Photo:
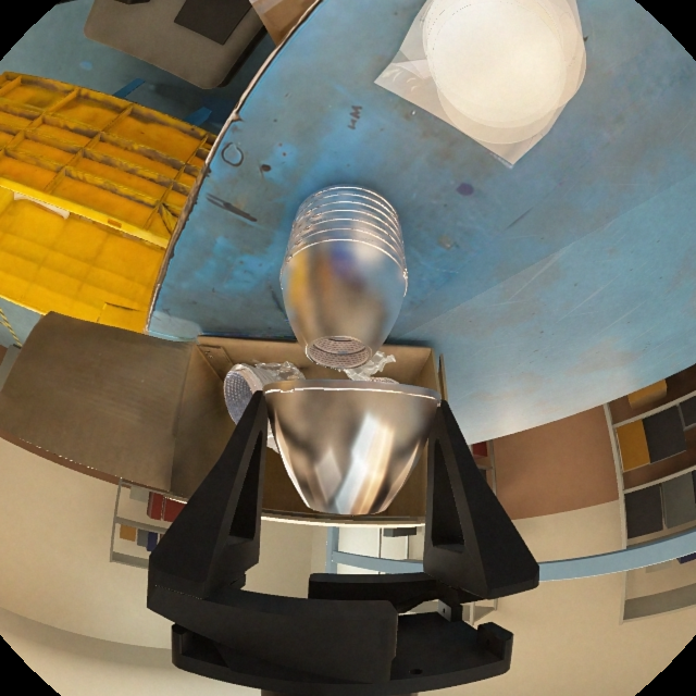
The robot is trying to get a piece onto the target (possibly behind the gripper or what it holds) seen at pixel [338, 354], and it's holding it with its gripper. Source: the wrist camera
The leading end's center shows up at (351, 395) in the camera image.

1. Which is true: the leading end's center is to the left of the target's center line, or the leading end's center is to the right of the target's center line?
Right

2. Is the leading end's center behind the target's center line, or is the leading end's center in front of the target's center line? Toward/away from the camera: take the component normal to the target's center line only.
In front

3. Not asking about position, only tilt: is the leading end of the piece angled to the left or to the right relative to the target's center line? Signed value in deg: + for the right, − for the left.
0

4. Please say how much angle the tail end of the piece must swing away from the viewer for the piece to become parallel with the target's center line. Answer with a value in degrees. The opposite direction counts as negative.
-14

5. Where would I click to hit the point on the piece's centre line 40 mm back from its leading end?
(347, 494)

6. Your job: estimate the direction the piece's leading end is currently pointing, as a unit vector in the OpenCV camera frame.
[0.05, -0.96, 0.28]

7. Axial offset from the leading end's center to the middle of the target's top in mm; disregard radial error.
26 mm

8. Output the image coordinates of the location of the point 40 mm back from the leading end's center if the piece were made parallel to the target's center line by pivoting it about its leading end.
(347, 495)

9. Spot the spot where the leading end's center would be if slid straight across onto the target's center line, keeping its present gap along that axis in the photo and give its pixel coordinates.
(335, 405)

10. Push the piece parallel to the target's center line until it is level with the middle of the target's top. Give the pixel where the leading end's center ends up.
(353, 341)
